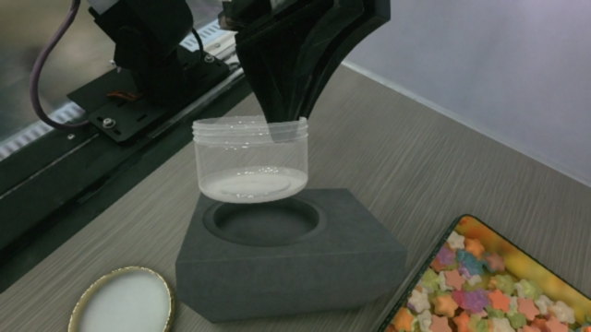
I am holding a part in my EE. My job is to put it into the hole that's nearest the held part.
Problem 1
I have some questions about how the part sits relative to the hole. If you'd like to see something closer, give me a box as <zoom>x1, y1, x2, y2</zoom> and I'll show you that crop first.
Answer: <zoom>160, 60, 400, 300</zoom>
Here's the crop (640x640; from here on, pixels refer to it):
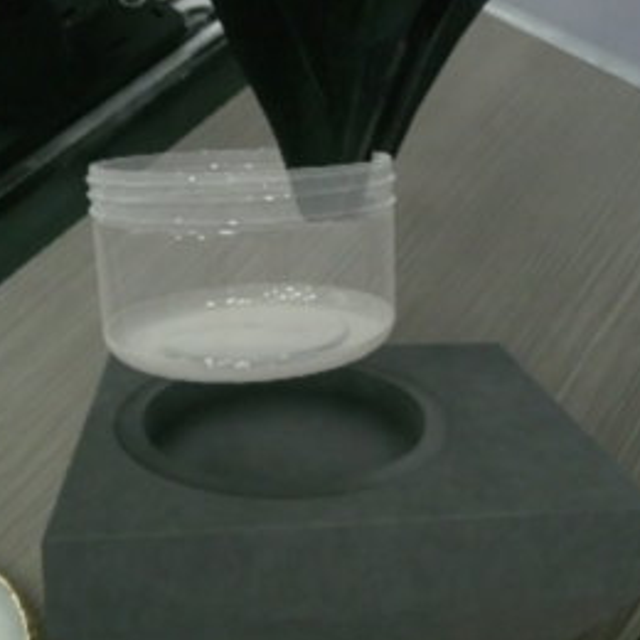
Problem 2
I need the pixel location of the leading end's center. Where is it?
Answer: (254,340)
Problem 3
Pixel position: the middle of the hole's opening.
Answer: (286,411)
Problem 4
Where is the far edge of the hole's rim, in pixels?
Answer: (285,361)
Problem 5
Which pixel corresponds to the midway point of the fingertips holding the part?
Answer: (352,212)
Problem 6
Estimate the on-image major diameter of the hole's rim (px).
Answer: 284 px
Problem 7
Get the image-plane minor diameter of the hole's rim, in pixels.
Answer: 121 px
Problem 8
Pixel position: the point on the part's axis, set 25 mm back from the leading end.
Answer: (249,255)
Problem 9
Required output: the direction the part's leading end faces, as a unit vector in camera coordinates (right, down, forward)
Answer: [0.02, 0.97, 0.23]
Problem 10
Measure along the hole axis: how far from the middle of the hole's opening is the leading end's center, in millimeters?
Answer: 22 mm
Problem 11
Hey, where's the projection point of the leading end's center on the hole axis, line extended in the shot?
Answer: (288,342)
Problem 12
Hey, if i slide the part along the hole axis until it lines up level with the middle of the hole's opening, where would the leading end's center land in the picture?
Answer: (253,409)
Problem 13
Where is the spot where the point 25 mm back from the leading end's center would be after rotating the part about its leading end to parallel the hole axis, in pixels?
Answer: (255,256)
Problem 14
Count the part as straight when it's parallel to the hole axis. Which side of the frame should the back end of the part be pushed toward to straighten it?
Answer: Right
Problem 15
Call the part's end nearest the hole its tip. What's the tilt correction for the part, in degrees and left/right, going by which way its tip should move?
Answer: 4° left
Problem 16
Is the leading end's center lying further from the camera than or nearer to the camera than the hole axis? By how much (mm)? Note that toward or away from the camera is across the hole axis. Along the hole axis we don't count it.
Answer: further, 2 mm
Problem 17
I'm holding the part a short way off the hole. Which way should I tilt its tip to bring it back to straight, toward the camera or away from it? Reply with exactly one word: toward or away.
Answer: away
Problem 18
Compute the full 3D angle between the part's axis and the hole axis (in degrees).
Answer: 5°
